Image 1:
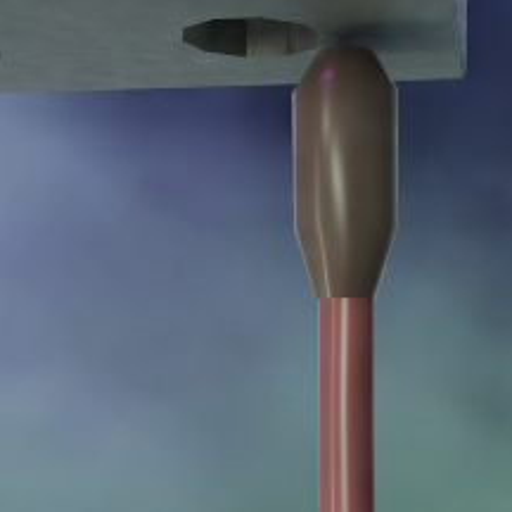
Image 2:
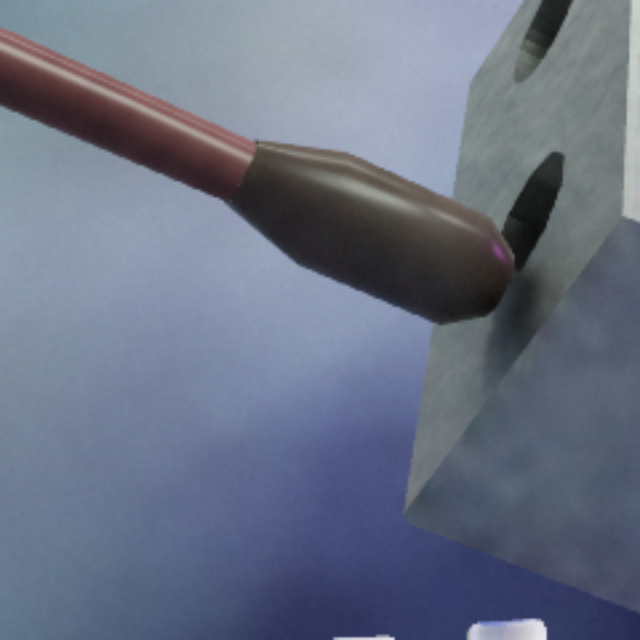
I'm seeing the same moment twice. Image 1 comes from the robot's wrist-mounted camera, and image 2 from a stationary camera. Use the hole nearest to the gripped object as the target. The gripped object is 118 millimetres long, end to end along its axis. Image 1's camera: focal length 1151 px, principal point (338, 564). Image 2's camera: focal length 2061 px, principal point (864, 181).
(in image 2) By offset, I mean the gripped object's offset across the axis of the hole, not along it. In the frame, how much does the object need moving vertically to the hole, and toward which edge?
5 mm, toward the top edge

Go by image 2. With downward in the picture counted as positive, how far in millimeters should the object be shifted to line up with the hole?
-5 mm

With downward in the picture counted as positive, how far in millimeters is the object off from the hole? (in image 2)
+5 mm

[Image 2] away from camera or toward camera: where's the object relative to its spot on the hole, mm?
toward camera, 6 mm
